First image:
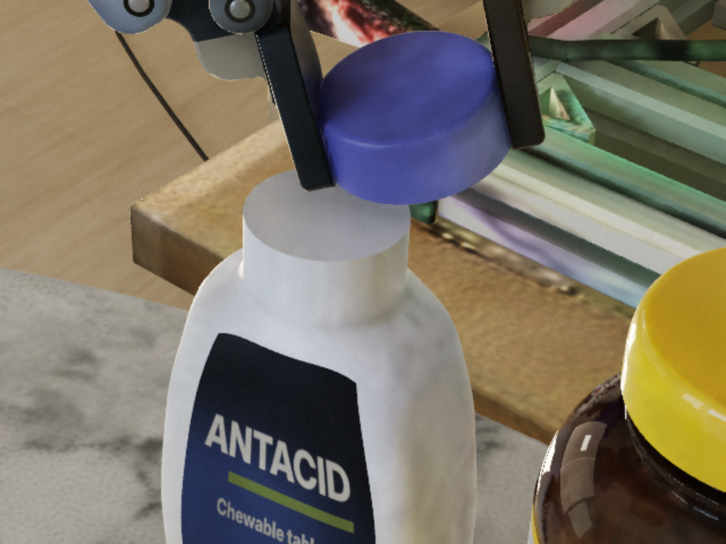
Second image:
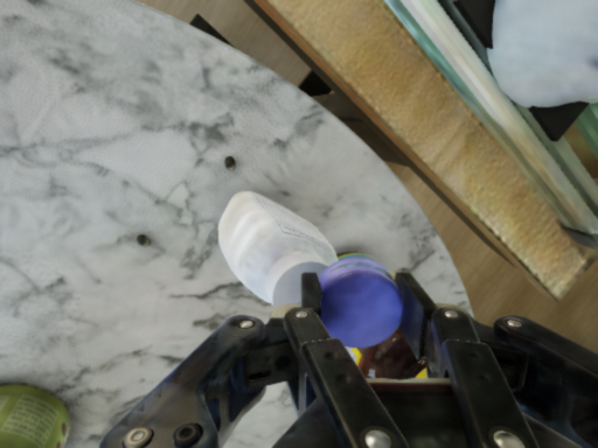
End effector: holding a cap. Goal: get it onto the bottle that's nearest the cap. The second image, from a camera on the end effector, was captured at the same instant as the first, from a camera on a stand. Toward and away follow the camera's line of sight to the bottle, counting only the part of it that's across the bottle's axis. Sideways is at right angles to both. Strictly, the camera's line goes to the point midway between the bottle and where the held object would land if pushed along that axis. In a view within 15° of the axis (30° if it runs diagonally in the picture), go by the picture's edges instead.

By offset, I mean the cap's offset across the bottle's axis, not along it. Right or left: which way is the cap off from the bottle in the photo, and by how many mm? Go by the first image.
Right, 18.6 mm
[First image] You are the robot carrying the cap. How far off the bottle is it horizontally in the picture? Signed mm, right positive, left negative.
+18.6 mm
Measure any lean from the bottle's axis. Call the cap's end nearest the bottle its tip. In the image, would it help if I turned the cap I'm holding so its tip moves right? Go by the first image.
No
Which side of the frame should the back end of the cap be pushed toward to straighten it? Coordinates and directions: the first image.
Right
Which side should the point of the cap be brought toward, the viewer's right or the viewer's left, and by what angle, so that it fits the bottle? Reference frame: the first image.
The viewer's left, 15°
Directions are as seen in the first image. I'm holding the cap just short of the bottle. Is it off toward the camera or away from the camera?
It's off away from the camera.
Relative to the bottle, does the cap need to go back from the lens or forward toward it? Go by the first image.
Forward toward the lens, 5.6 mm.
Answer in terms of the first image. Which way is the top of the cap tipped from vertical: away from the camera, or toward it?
toward
